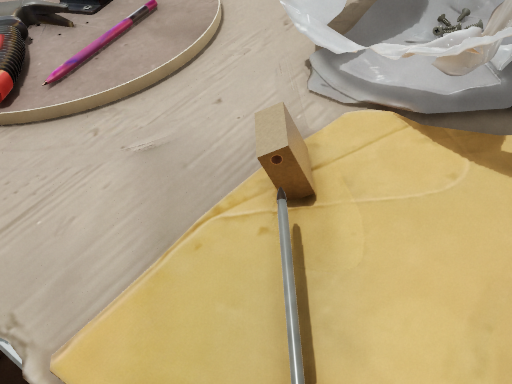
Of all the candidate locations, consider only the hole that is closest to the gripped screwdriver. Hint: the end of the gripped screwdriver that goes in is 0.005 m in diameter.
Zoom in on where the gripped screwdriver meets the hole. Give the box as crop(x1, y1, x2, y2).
crop(220, 140, 320, 240)
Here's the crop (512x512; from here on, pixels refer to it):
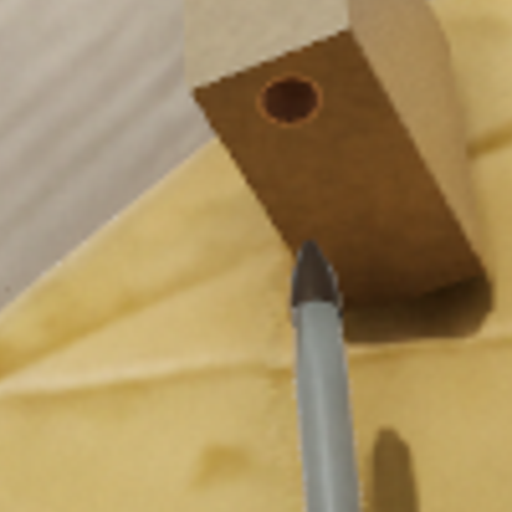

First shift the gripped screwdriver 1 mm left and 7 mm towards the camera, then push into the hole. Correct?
No. Tilt the gripped screwdriver's rear end 2.8 degrees towards the camera, pivoting on its leading end. Then make that move, and guide it straight in.
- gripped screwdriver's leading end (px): (309, 243)
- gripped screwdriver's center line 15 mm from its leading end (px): (319, 357)
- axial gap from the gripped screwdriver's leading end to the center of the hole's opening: 13 mm
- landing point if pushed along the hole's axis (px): (301, 154)
